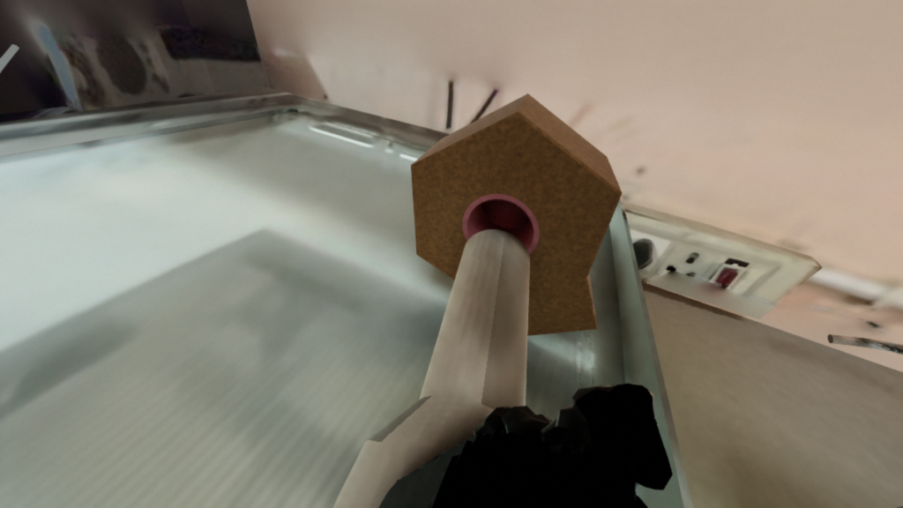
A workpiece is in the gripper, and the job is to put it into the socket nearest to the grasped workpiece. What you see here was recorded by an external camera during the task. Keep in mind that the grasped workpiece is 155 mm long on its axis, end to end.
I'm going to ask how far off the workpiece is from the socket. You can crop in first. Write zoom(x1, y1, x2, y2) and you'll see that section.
zoom(260, 90, 590, 420)
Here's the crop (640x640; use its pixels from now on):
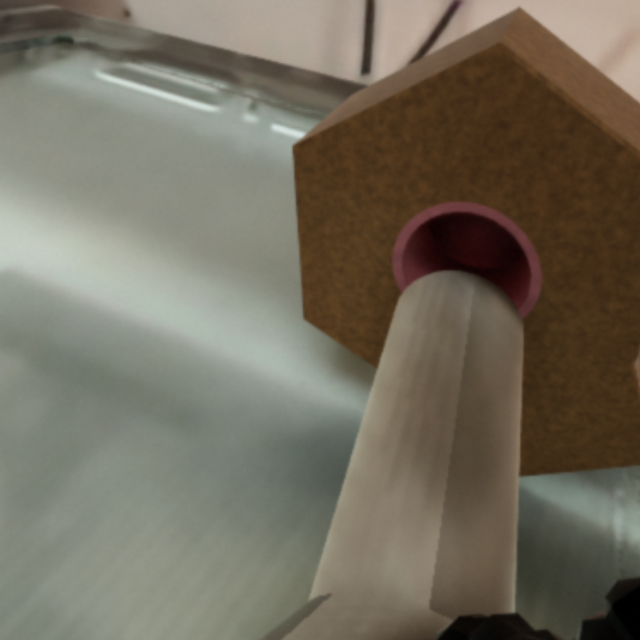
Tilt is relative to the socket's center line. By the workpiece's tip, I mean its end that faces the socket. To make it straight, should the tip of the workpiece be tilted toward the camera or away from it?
The tip should be tilted 2° toward the camera.
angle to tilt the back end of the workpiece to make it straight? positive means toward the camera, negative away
-2°
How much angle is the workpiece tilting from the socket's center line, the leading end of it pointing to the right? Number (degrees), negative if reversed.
-1
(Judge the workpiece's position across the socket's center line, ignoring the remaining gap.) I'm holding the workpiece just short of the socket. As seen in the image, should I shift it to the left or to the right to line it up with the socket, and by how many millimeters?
To the left, 1 mm
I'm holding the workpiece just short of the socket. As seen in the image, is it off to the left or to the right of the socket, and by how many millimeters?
To the right, 1 mm
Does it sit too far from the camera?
No.
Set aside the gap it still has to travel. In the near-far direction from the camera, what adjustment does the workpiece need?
Move it farther from the camera.
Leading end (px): [458, 327]
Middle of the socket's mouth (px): [465, 272]
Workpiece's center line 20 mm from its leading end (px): [431, 442]
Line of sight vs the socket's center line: 32 degrees
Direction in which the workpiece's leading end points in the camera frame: [0.26, -0.55, 0.79]
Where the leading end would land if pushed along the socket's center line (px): [475, 265]
